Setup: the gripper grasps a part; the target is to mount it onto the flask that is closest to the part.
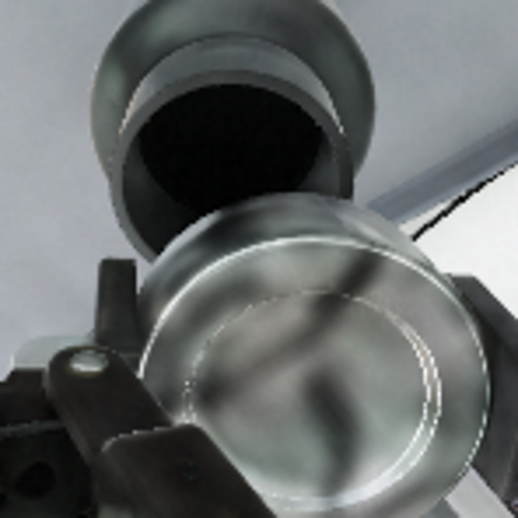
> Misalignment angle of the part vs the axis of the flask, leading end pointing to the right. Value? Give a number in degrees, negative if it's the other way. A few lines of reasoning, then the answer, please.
Leading end at (285, 340)
20 mm back along its center line: (307, 397)
If it were straight, that would be at (294, 406)
The difference has a component of 13.9 px to the right
At about 6.4 px/mm, that's 13.9 / 6.4 = 2.2 mm
Its tail end leans asin(2.2 / 20) = 6° that way, so its leading end points to the left
So: -6
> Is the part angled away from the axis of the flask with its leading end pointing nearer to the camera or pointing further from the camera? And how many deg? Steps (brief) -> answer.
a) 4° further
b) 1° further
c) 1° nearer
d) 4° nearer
If it were straight, the part would be seen about 32° from end-on
It's seen about 28° from end-on
Its tail end leans 32 - 28 = 4° nearer to the camera, so its leading end points further from the camera
So: a
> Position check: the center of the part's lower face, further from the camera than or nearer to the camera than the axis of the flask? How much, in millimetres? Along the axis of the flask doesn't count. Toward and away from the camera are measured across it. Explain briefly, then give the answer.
Leading end at (285, 340), flask at (228, 187)
Gap along the axis ≈ 25.9 mm
Pushed straight on, it lands at (277, 274)
Its miss has a component of 90.1 px further from the camera
Scale that way ≈ 4.37 px/mm
Offset = 90.1 / 4.37 = 20.6 mm
So: 20.6 mm further
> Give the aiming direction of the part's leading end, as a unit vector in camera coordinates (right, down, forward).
[0.08, -0.29, 0.96]
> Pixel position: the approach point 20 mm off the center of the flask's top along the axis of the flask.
(229, 228)
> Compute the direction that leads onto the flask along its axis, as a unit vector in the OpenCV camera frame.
[0.17, -0.37, 0.91]
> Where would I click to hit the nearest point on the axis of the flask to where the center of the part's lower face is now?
(229, 242)
